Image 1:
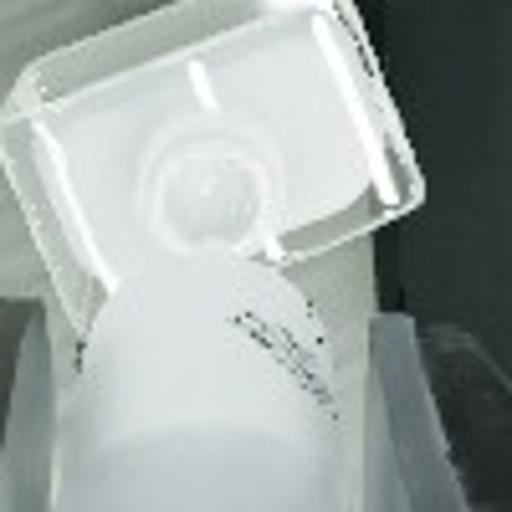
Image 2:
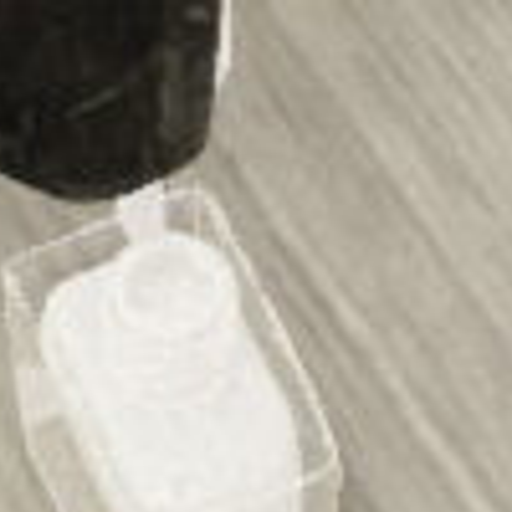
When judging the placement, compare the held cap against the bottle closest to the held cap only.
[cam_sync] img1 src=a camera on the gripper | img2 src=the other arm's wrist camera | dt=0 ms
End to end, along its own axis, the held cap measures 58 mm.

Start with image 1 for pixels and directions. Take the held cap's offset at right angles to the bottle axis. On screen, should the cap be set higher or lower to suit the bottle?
higher
